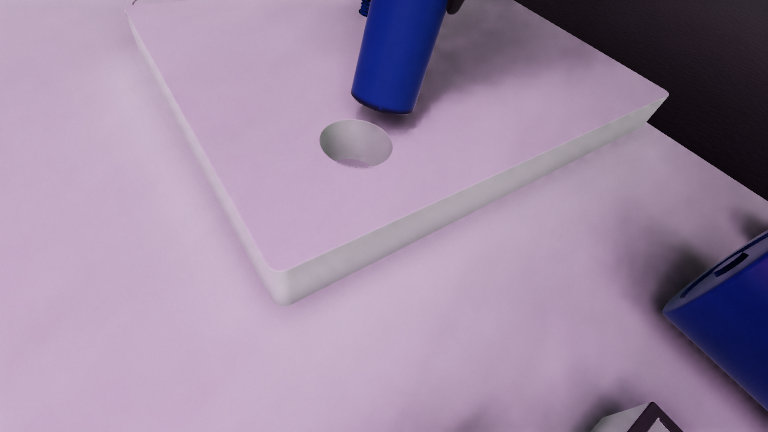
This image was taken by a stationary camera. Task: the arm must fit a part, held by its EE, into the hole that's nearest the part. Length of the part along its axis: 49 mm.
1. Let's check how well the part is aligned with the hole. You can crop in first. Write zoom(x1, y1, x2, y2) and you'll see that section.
zoom(230, 0, 490, 260)
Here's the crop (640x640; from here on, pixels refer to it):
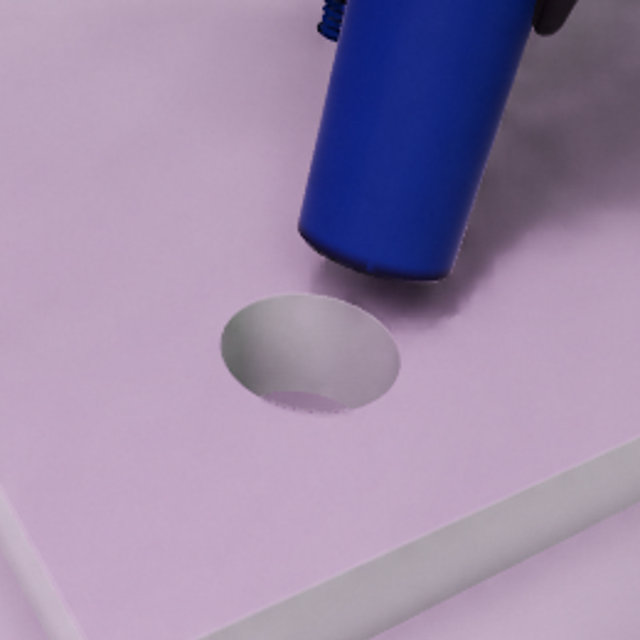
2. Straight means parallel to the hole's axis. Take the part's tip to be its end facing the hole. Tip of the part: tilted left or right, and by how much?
Left by 5.6°
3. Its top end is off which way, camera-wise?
Away from the camera.
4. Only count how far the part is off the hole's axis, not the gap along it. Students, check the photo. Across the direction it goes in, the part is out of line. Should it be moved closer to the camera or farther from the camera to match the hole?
Closer
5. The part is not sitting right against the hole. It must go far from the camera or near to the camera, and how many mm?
Near to the camera, by 8.2 mm.
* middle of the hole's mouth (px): (312, 348)
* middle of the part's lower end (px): (374, 251)
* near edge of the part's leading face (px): (374, 278)
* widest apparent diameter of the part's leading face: 161 px
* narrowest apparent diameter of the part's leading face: 48 px
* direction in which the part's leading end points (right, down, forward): [-0.27, 0.79, 0.55]
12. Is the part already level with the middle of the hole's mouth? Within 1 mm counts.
no
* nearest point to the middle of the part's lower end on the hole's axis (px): (319, 294)
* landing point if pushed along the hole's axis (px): (364, 305)
